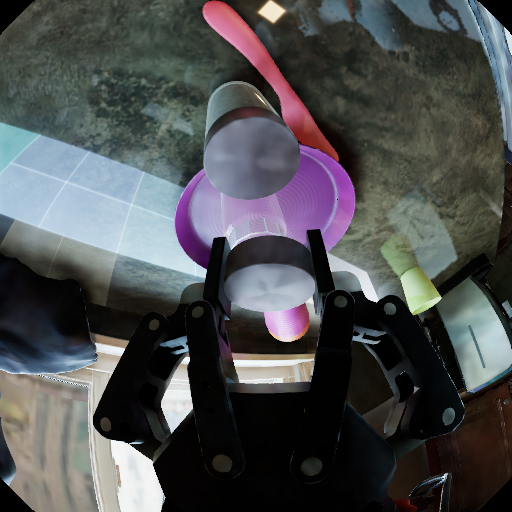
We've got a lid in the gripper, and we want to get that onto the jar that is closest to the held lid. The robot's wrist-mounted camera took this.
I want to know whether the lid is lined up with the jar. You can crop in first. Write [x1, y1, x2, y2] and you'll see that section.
[140, 130, 340, 330]
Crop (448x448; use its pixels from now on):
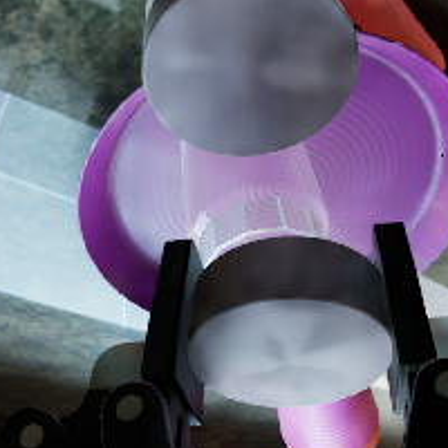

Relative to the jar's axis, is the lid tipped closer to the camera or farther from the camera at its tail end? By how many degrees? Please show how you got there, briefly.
If it were straight, the lid would be seen about 56° from end-on
It's seen about 52° from end-on
Its tail end leans 56 - 52 = 4° closer to the camera, so its leading end points farther from the camera
Answer: closer, 4°

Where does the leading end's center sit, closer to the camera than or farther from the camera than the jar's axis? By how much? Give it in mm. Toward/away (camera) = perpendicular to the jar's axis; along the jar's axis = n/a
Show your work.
Leading end at (289, 304), jar at (266, 272)
Gap along the axis ≈ 24.9 mm
Pushed straight on, it lands at (271, 223)
Its miss has a component of 47.7 px closer to the camera
Scale that way ≈ 2.45 px/mm
Offset = 47.7 / 2.45 = 19.5 mm
Answer: closer, 19.5 mm

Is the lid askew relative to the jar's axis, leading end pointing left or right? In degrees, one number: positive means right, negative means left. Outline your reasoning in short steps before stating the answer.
Leading end at (289, 304)
10 mm back along its center line: (291, 341)
If it were straight, that would be at (298, 342)
The difference has a component of 7.1 px left
At about 4.78 px/mm, that's 7.1 / 4.78 = 1.5 mm
Its tail end leans asin(1.5 / 10) = 9° that way, so its leading end points right
Answer: 9

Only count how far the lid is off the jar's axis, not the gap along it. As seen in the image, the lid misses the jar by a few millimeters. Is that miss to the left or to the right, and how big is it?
To the right, 3.9 mm
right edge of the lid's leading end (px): (386, 294)
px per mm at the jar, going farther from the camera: 2.2
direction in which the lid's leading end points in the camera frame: [0.01, -0.76, 0.64]
